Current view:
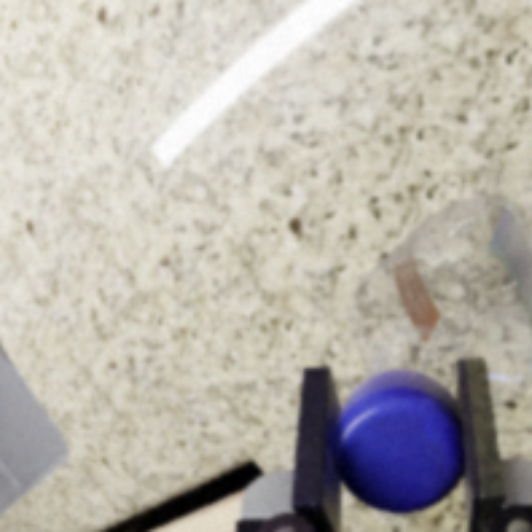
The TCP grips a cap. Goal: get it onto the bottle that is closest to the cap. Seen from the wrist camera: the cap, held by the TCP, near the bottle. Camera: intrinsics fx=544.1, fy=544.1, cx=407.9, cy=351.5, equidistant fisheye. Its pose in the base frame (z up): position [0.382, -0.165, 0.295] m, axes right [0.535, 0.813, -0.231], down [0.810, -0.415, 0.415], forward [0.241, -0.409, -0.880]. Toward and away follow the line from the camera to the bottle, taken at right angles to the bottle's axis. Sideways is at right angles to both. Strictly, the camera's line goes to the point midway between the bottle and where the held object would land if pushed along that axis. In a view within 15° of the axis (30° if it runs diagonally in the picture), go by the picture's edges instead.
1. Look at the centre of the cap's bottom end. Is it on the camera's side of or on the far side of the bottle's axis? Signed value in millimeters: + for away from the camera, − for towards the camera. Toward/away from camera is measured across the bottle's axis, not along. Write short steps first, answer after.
Leading end at [401, 428], bottle at [422, 381]
Gap along the axis ≈ 25.9 mm
Pushed straight on, it lands at [423, 380]
Its miss has a component of 1.3 px towards the camera
Scale that way ≈ 2.97 px/mm
Offset = 1.3 / 2.97 = 0.4 mm
Final answer: -0.4

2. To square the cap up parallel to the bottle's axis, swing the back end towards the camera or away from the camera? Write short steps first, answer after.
If it were straight, the cap would be seen about 36° from end-on
It's seen about 21° from end-on
Its back end leans 36 - 21 = 15° towards the camera, so its leading end points away from the camera
Final answer: Away

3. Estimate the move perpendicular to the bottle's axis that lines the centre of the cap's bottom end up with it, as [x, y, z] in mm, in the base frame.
[0.3, -0.3, 0.0]

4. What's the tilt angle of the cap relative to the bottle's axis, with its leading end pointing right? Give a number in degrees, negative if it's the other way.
-8

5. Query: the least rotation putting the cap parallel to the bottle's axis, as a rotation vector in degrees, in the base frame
[18, 3, 0]

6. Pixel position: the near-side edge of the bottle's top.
[441, 339]

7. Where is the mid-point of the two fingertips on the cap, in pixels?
[398, 385]

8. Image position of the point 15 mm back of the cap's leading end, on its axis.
[400, 452]

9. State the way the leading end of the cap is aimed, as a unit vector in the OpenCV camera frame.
[0.00, -0.23, 0.97]

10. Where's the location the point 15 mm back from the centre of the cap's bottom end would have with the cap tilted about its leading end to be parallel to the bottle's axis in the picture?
[385, 463]

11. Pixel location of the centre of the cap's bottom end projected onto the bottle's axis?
[401, 429]

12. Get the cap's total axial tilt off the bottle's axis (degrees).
18°
